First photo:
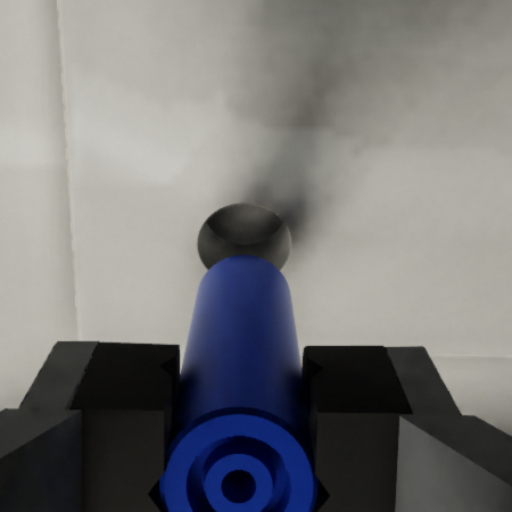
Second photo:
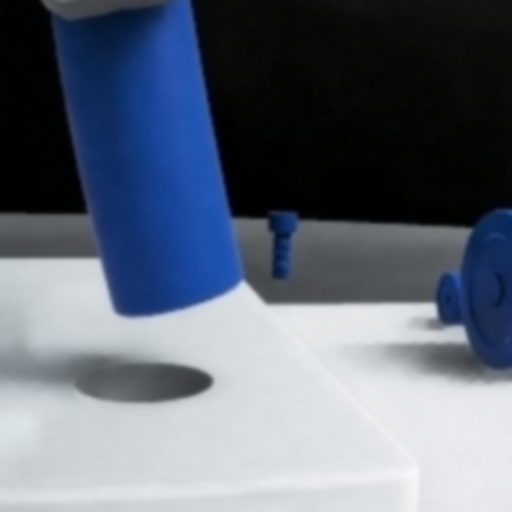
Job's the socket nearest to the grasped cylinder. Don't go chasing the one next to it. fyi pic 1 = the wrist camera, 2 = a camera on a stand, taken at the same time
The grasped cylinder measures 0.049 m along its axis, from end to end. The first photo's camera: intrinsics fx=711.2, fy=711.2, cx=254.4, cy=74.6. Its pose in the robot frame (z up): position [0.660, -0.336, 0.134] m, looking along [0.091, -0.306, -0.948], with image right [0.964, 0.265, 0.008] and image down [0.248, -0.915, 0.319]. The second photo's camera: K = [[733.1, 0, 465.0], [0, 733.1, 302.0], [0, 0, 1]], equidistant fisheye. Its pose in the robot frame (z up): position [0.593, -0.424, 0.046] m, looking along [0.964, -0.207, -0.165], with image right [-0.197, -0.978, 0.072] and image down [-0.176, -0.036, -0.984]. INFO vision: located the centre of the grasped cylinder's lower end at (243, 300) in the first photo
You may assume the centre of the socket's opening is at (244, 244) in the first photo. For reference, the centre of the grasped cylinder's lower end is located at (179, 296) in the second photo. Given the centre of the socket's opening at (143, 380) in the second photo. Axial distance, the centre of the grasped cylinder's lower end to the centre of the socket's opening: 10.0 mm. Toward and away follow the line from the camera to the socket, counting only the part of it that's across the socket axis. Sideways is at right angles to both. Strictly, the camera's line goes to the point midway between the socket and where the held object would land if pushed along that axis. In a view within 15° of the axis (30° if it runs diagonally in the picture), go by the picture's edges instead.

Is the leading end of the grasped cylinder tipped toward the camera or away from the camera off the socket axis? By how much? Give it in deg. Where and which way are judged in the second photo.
away, 1°
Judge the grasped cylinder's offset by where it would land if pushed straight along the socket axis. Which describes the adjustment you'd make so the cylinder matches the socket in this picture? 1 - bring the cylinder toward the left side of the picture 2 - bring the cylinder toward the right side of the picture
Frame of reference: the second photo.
1
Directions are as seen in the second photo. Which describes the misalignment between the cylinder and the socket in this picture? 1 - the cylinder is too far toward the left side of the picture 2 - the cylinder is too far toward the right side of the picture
2
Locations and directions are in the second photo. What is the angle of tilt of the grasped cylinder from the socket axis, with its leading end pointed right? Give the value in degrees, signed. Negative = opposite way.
+15
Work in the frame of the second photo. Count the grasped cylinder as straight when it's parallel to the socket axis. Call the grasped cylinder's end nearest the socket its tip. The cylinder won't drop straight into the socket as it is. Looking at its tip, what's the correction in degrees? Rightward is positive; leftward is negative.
-15°
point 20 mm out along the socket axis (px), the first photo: (243, 315)
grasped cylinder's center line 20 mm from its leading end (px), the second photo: (141, 128)
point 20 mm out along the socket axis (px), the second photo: (143, 210)
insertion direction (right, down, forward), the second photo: [-0.07, 0.98, 0.17]
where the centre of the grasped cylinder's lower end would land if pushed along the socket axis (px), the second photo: (180, 379)
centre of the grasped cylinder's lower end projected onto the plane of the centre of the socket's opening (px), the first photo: (244, 266)
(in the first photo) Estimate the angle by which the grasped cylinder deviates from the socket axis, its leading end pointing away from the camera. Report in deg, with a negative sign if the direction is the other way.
+15
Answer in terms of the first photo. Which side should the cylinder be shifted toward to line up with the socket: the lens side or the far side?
the lens side
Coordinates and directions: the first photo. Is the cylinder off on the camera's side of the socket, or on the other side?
the other side
